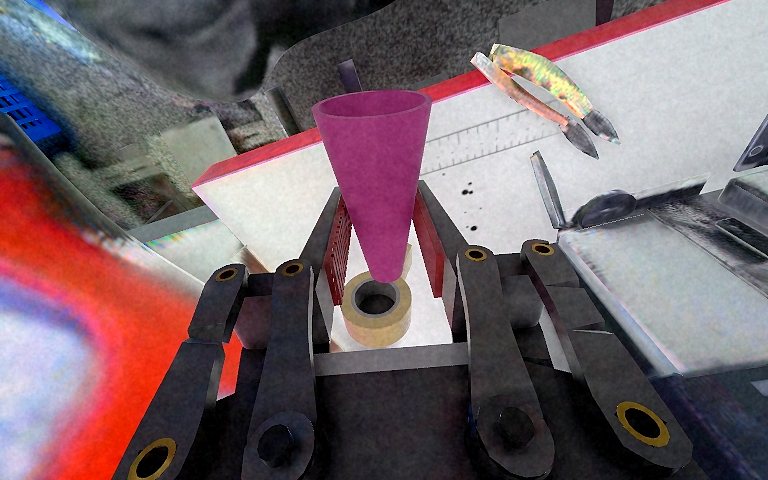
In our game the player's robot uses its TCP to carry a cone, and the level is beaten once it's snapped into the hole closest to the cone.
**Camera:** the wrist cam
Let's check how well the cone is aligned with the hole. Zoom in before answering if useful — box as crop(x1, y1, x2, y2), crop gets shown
crop(250, 130, 480, 360)
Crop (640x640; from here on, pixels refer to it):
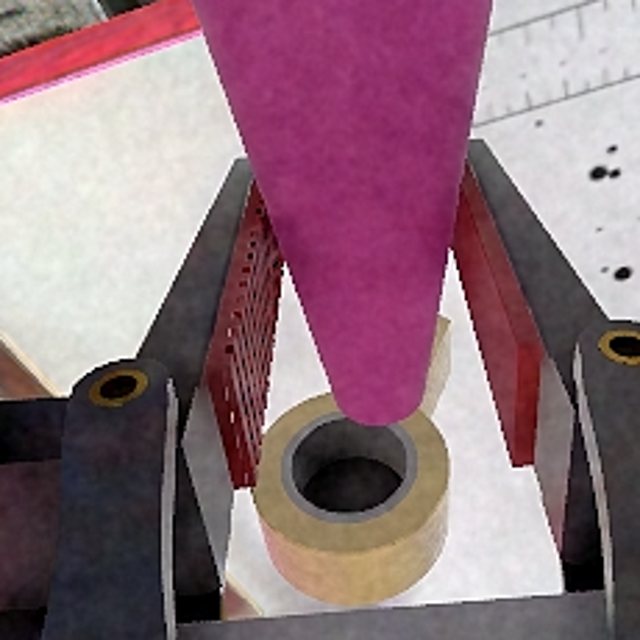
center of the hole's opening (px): (349, 462)
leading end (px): (379, 391)
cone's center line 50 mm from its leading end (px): (361, 210)
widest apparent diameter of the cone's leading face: 93 px
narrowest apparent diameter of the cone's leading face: 66 px
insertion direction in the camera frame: [0.06, 0.75, 0.66]
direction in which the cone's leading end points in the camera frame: [0.07, 0.77, 0.63]
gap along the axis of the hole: 27 mm
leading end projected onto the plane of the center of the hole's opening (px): (384, 460)
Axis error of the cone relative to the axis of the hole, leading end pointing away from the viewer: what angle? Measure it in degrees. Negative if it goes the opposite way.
-2.4
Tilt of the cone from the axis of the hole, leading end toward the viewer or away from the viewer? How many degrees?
toward, 2.4 deg
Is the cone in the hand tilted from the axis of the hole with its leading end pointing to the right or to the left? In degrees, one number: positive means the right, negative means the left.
+0.8
